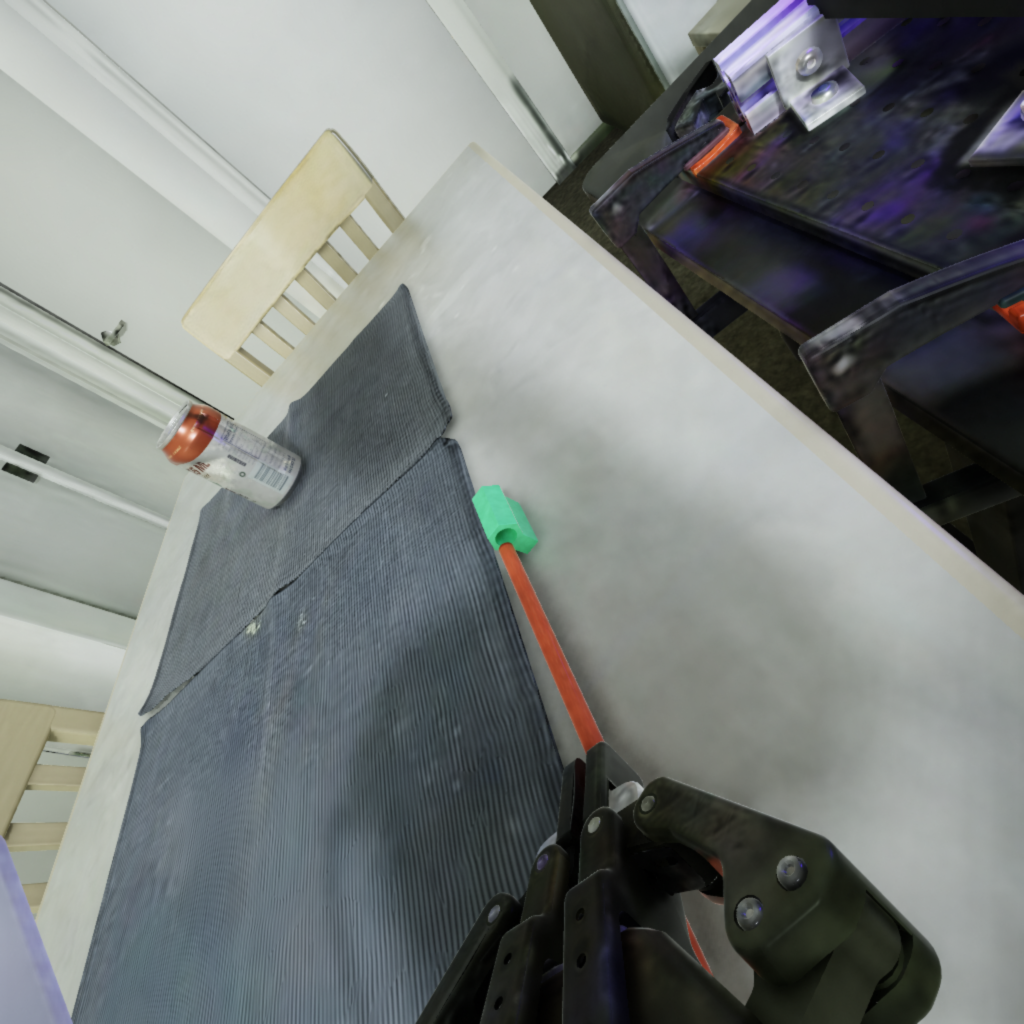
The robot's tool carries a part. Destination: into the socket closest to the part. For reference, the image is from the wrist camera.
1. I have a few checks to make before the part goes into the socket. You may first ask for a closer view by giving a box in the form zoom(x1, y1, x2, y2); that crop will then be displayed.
zoom(450, 500, 550, 600)
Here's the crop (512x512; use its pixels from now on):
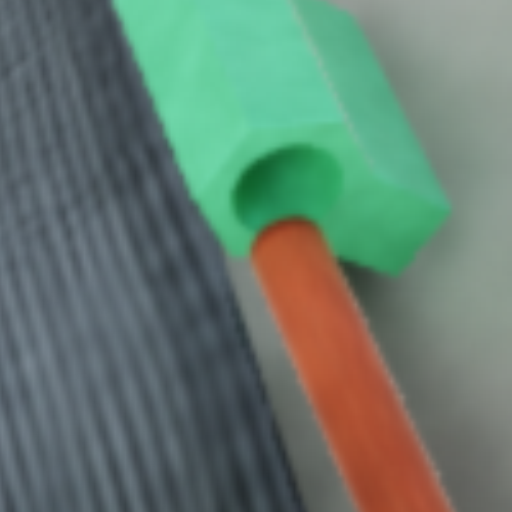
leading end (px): [285, 244]
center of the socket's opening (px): [287, 190]
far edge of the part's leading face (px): [296, 269]
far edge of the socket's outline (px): [304, 228]
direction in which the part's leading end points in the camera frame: [-0.30, -0.60, 0.74]
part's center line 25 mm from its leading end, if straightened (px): [359, 414]
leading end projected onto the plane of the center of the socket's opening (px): [281, 234]

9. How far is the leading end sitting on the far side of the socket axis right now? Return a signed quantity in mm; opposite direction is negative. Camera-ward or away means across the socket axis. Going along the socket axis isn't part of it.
5.4

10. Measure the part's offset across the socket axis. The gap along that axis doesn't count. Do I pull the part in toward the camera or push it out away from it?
Pull it in toward the camera, 5.4 mm.

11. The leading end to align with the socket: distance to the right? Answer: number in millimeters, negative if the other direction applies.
2.4

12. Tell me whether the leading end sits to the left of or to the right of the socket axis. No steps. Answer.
left
